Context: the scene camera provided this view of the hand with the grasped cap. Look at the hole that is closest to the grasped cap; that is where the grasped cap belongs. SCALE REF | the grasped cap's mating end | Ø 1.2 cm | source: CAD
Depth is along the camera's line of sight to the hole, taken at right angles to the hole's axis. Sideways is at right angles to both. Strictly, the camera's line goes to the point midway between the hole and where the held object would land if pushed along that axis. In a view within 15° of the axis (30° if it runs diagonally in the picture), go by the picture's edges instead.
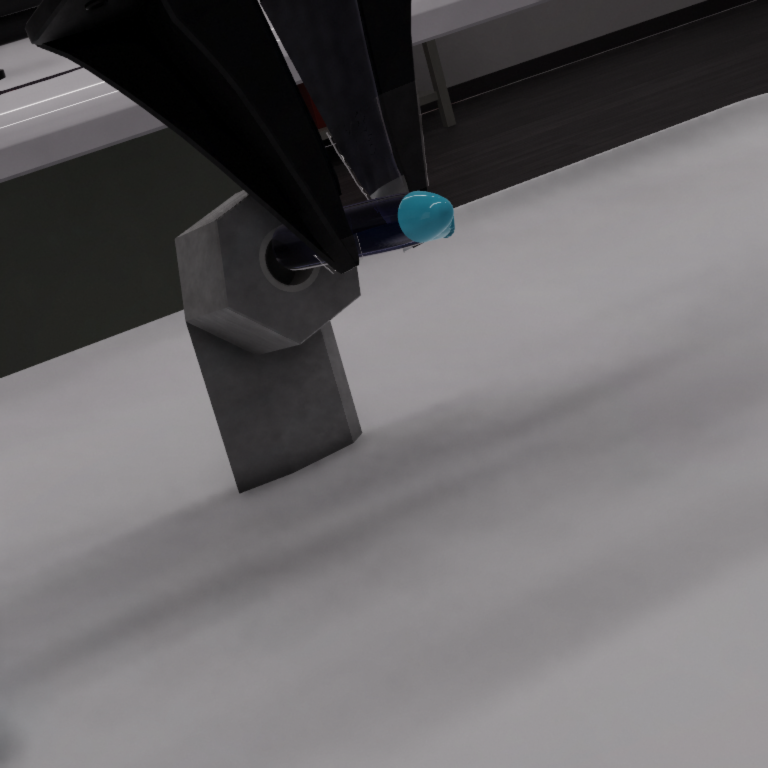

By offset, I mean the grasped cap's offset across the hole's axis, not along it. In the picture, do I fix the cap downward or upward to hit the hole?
Fix it downward in the picture.
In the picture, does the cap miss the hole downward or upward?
It misses upward in the picture.
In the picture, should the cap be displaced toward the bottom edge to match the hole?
Yes
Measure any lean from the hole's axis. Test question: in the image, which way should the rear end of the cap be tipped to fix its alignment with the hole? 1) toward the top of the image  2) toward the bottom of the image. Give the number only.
1
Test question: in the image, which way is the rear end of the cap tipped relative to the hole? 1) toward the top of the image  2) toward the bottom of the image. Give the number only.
2
